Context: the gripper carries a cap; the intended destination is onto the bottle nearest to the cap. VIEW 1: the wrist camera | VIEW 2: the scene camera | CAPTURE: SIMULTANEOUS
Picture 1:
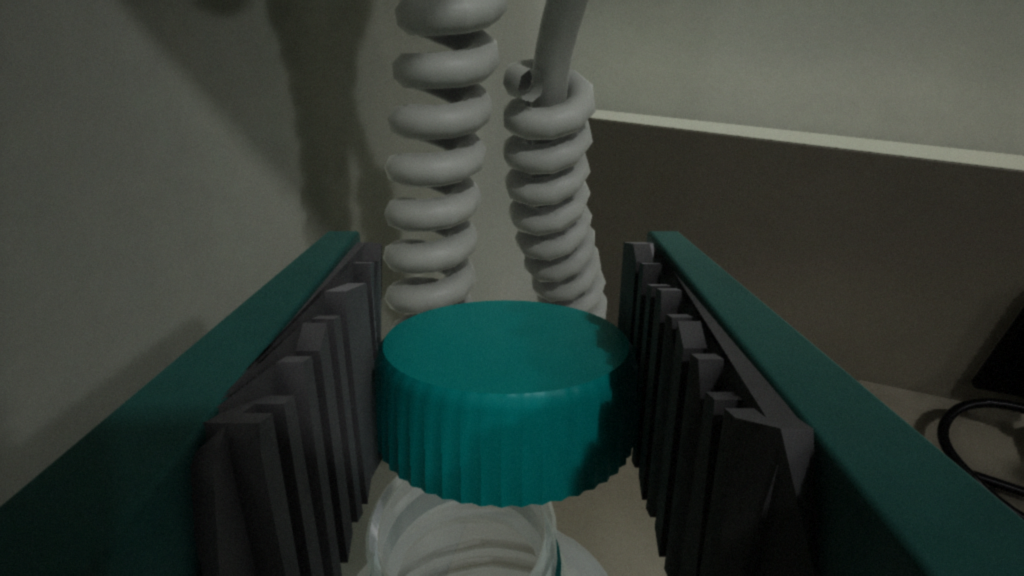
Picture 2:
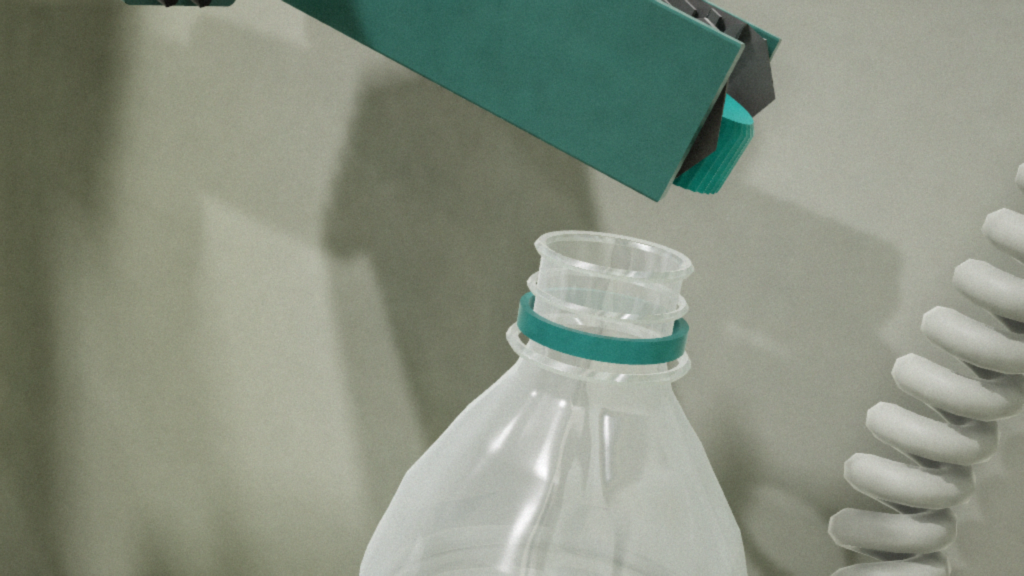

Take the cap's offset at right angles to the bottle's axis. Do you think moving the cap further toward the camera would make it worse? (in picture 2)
Yes
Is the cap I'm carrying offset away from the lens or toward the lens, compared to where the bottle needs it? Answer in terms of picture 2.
It's offset toward the lens.
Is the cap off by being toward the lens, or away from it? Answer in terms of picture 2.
Toward the lens, 7.1 mm.
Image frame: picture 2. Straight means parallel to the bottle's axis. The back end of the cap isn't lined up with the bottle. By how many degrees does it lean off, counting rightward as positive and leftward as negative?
+22°
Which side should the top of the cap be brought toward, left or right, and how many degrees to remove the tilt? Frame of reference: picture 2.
Left, 22°
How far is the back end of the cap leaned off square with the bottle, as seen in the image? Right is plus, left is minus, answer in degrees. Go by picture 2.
22°
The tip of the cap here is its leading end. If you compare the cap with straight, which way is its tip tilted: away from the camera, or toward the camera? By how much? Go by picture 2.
Away from the camera, 7 degrees
